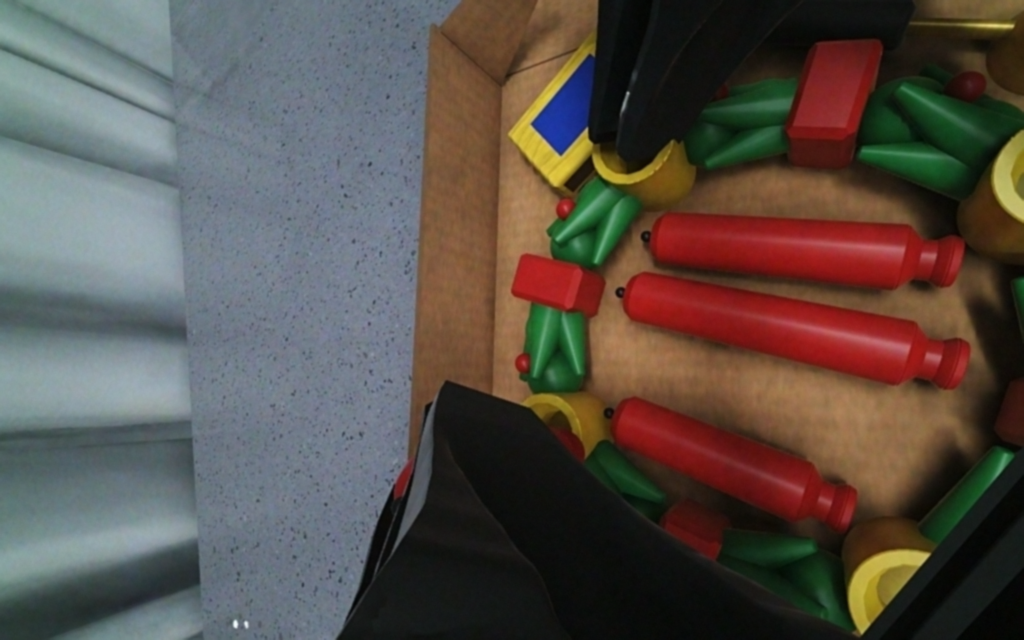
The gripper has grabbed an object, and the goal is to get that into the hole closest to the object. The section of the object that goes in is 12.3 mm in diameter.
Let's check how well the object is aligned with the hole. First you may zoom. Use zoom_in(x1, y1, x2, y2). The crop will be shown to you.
zoom_in(500, 370, 710, 580)
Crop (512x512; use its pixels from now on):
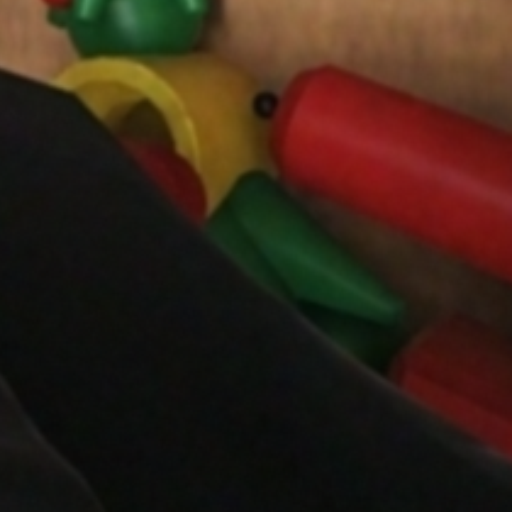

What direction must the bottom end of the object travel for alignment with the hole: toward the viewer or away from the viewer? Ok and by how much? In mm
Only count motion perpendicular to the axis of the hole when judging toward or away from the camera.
10.7 mm away

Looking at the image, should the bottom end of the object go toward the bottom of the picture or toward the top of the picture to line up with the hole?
Up

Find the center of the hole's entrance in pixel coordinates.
(106, 157)

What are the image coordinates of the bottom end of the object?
(161, 199)

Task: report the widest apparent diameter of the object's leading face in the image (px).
117

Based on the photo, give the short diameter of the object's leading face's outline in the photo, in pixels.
96

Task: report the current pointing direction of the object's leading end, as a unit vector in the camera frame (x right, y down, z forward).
[0.58, 0.07, 0.81]

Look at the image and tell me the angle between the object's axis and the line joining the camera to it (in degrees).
31

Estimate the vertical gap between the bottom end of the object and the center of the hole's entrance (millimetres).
9.2

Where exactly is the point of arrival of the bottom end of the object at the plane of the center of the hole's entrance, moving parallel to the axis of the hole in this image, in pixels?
(197, 188)

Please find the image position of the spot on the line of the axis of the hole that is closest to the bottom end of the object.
(67, 165)
